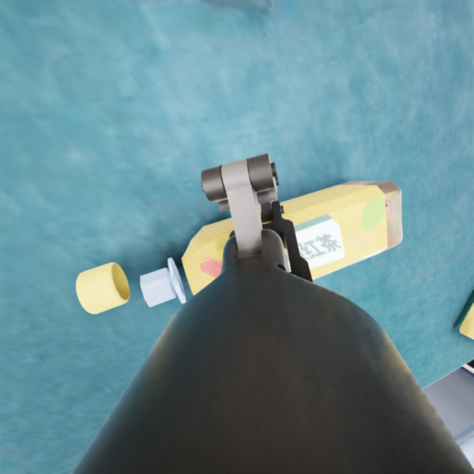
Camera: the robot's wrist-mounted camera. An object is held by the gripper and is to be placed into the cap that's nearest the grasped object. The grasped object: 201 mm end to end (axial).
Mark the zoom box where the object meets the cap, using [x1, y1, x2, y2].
[60, 230, 230, 400]
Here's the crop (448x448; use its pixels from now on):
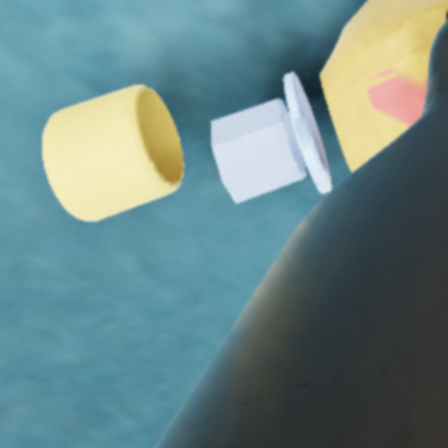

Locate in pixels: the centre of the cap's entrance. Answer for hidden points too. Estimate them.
[161, 136]

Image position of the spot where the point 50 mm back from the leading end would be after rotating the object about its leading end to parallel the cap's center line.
[404, 96]

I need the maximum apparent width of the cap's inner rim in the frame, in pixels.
98 px

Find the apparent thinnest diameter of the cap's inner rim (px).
34 px

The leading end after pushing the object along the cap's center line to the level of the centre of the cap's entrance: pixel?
[181, 177]

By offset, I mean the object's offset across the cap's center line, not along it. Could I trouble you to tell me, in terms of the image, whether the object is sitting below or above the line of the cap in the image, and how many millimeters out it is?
Below, 11.9 mm

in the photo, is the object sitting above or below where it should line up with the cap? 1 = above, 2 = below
2

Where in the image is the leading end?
[227, 160]

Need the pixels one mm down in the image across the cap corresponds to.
3.9

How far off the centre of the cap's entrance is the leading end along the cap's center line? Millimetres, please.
12.1 mm

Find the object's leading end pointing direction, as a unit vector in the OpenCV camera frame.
[-0.93, 0.31, -0.21]

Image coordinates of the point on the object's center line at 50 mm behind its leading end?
[404, 98]

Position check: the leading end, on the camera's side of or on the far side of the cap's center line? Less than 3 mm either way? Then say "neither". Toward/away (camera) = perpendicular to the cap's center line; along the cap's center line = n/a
far side

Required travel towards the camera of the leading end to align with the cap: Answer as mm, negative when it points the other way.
4.5
